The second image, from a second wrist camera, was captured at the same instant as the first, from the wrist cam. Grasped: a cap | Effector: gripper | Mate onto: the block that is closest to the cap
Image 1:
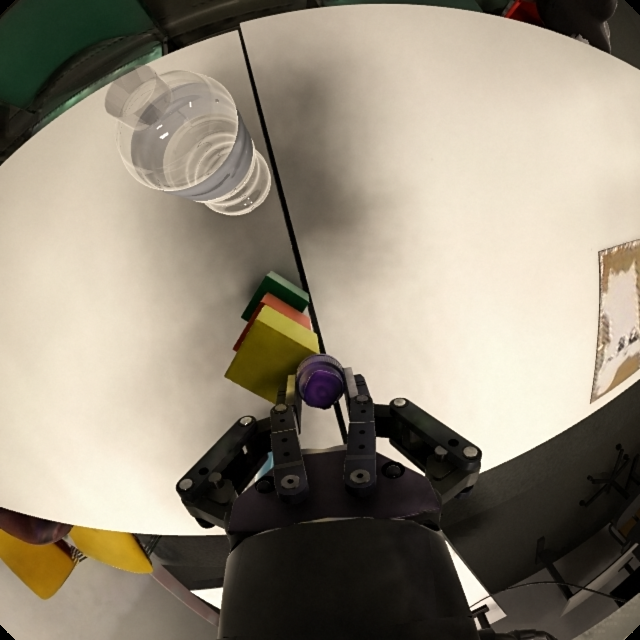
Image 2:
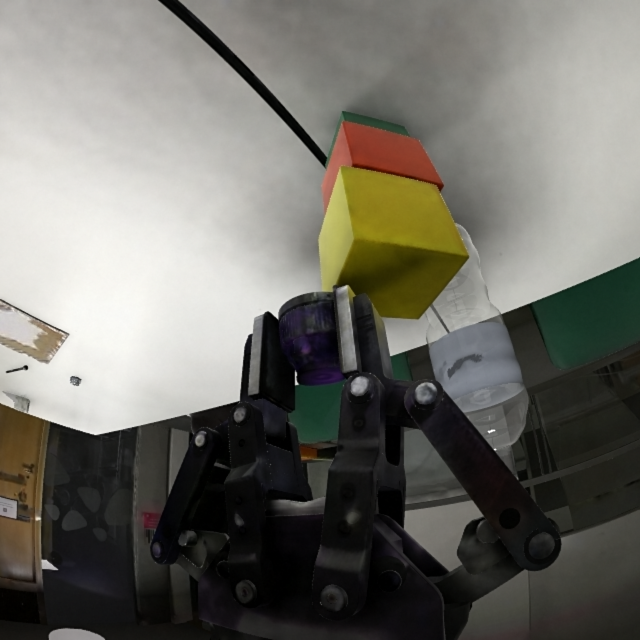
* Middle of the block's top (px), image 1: (270, 366)
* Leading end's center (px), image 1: (320, 376)
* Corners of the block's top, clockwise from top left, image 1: (255, 318), (320, 355), (284, 410), (223, 377)
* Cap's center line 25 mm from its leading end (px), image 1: (321, 390)
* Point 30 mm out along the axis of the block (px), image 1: (265, 386)
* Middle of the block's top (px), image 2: (393, 287)
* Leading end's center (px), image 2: (315, 311)
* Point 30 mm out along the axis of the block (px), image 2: (407, 351)
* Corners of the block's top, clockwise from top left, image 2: (354, 238), (471, 256), (419, 320), (323, 315)
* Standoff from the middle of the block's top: 6 mm
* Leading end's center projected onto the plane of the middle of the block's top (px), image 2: (315, 300)
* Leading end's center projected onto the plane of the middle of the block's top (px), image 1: (319, 372)
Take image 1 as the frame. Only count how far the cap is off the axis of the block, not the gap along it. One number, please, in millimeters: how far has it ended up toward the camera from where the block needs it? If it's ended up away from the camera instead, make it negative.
-2 mm
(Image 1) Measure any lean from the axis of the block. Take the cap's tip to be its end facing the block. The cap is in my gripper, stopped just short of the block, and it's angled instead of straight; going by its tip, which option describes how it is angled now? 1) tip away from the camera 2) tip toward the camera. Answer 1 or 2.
1
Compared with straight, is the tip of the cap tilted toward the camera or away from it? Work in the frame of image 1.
The tip is tilted 4° away from the camera.
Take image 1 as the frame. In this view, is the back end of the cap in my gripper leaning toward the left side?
Yes
